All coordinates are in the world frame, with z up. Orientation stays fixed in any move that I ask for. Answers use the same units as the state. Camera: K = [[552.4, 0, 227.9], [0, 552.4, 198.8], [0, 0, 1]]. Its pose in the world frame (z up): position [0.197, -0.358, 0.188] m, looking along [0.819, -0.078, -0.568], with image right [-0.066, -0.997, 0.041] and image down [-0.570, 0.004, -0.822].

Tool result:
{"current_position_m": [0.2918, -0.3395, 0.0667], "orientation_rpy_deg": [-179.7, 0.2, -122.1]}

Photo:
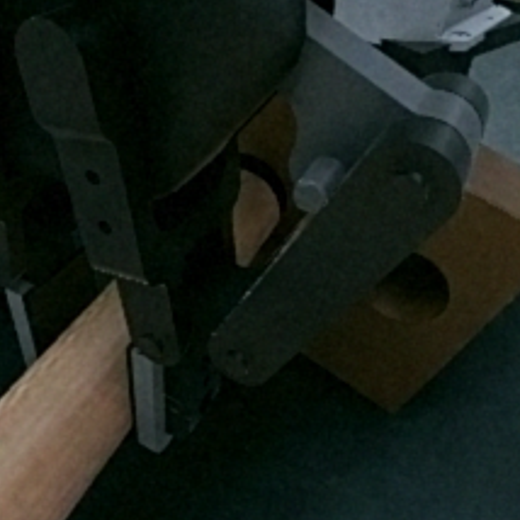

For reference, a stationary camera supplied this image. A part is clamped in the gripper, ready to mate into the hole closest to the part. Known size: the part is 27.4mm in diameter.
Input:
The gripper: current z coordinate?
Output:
0.0667
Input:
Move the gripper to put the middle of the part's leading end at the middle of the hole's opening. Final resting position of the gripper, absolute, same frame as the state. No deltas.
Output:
[0.2929, -0.3405, 0.0696]
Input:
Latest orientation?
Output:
[-179.7, 0.2, -122.1]
